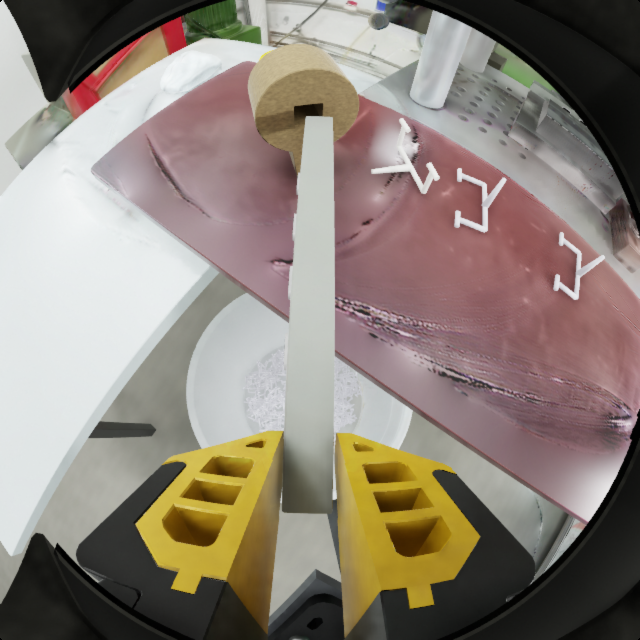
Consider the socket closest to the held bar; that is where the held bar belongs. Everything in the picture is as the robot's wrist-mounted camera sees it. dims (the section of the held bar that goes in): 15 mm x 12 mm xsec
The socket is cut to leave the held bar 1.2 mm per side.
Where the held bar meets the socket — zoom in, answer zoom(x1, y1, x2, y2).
zoom(270, 70, 370, 170)
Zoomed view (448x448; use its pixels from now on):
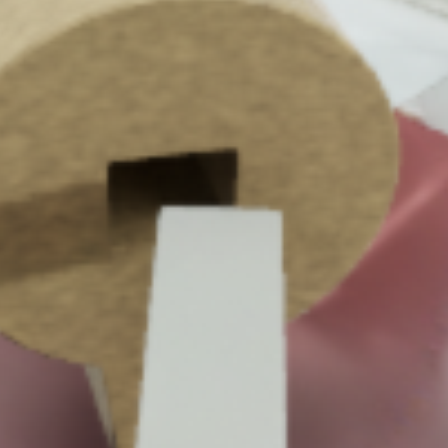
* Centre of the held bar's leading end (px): (219, 244)
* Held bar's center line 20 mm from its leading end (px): (215, 331)
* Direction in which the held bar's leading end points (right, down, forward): [0.02, -0.93, 0.37]
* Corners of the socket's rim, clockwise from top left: (107, 162), (238, 148), (233, 231), (108, 246)
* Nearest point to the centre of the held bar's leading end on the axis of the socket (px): (196, 249)
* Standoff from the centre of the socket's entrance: 13 mm
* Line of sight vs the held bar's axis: 32°

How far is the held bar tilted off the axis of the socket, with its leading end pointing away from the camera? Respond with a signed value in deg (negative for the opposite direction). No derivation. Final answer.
+9
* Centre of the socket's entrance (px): (172, 197)

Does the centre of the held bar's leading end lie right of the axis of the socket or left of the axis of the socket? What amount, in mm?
Right, 3 mm

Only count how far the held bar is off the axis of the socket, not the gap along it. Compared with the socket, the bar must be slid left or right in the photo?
Left
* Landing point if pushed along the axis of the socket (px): (194, 191)
